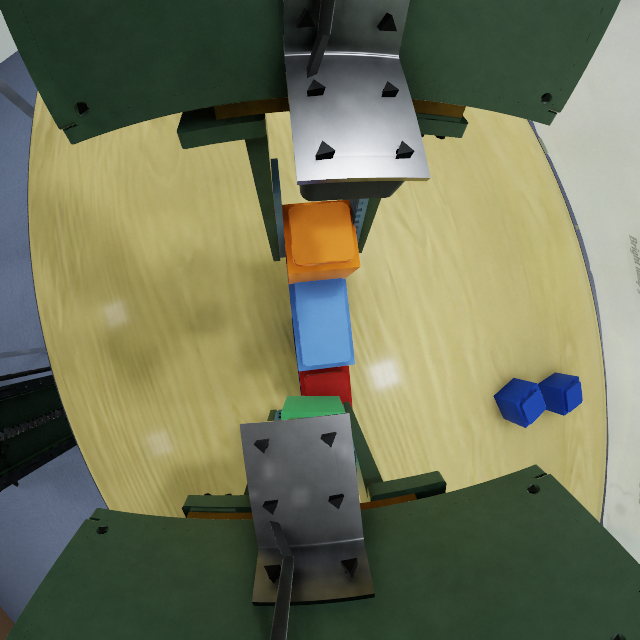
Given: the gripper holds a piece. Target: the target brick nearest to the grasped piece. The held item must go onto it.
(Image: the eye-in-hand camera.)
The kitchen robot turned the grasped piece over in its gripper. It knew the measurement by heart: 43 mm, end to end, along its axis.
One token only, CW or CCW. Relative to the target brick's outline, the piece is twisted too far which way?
CW
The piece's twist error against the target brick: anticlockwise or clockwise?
The twist error is clockwise.
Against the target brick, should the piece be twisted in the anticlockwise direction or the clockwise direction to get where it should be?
anticlockwise
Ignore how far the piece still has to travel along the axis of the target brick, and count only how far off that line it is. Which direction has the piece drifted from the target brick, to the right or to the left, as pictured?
It has drifted to the left.
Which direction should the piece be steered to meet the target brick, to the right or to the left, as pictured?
It should be steered to the right.
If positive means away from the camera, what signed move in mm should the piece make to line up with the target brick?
-12 mm
